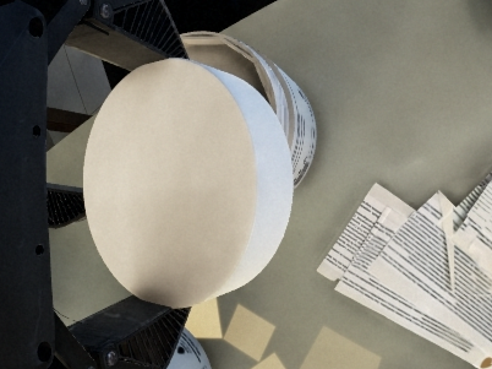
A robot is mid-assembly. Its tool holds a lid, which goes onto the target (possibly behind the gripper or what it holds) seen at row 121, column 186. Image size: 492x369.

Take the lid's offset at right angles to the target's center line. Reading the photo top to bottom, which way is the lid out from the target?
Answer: Toward the bottom
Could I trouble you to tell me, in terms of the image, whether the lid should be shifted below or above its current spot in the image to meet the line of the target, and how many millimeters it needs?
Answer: Above, 28.1 mm
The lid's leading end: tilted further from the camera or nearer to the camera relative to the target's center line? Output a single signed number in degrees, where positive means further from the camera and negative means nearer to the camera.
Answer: -13
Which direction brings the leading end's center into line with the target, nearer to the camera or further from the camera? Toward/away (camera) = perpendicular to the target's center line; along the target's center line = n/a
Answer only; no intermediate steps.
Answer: Further
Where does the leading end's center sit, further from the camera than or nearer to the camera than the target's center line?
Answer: Nearer
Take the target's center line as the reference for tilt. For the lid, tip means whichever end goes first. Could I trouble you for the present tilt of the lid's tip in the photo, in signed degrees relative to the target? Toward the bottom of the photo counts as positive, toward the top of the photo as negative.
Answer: -2°
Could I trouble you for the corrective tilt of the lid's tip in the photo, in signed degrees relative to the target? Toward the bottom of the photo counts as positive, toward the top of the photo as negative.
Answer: +2°
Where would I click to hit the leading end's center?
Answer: [193, 182]
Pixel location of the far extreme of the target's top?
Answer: [114, 114]
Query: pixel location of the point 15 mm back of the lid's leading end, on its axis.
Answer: [170, 183]
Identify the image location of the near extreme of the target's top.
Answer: [276, 131]
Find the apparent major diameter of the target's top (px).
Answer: 186 px
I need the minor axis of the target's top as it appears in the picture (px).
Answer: 159 px
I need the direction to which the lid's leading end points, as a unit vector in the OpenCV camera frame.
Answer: [0.35, -0.01, 0.94]
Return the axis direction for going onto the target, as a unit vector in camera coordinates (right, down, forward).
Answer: [0.13, -0.01, 0.99]
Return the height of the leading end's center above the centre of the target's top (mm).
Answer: 17.5 mm
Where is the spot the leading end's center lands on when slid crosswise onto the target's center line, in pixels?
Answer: [169, 116]
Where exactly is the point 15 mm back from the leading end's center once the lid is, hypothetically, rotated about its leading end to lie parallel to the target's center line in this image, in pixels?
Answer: [176, 183]
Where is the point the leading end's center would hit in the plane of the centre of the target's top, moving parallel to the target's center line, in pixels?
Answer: [209, 182]
